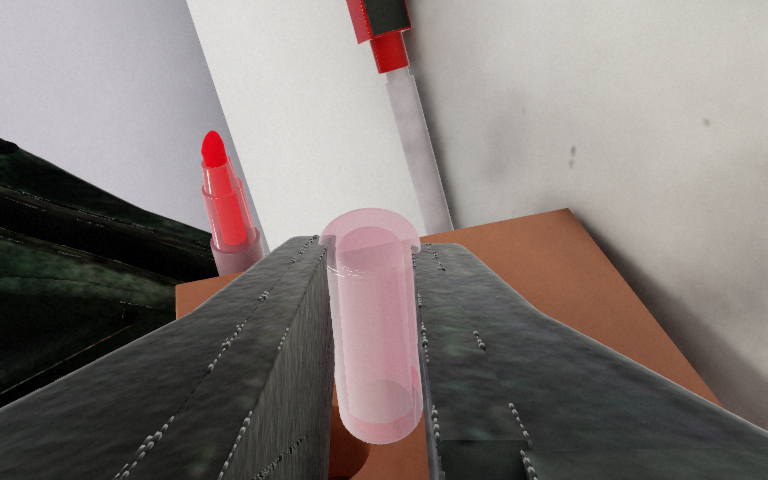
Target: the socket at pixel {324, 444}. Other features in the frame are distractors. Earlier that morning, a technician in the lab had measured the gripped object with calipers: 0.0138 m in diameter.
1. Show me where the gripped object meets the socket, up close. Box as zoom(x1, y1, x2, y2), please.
zoom(180, 40, 620, 480)
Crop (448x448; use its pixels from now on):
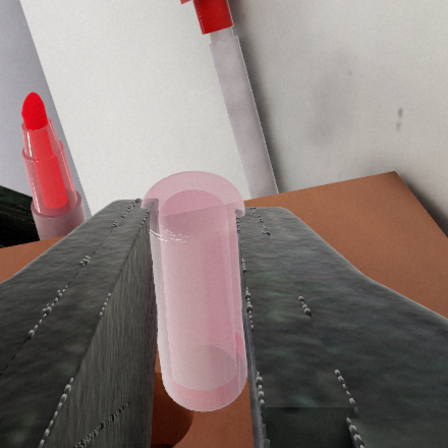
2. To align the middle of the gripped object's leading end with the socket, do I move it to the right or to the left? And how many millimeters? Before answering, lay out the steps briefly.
Leading end at x=204, y=373, socket at x=147, y=411
Gap along the axis ≈ 3.6 mm
Pushed straight in, it lands at x=205, y=386
Its miss has a component of 61.2 px to the right
Scale that way ≈ 6.13 px/mm
Offset = 61.2 / 6.13 = 10.0 mm
Final answer: 10.0 mm left
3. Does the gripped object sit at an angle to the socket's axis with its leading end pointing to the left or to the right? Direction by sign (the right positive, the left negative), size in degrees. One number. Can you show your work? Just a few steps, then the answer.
Leading end at x=204, y=373
30 mm back along its center line: x=195, y=250
If it were straight, that would be at x=195, y=239
The difference has a component of 1.9 px to the left
At about 7.57 px/mm, that's 1.9 / 7.57 = 0.3 mm
Its tail end leans asin(0.3 / 30) = 1° that way, so its leading end points to the right
Final answer: +1
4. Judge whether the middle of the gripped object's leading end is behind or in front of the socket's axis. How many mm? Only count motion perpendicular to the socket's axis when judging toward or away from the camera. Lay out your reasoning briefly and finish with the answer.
Leading end at x=204, y=373, socket at x=147, y=411
Gap along the axis ≈ 3.6 mm
Pushed straight in, it lands at x=205, y=386
Its miss has a component of 17.1 px away from the viewer
Scale that way ≈ 5.31 px/mm
Offset = 17.1 / 5.31 = 3.2 mm
Final answer: 3.2 mm behind
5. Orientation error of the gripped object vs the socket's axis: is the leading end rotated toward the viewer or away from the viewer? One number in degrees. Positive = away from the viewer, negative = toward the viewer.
+4
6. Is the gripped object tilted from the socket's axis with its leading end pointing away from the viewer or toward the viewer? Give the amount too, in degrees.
4° away
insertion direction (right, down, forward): [0.04, 0.76, 0.65]
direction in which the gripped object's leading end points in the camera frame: [0.04, 0.71, 0.70]
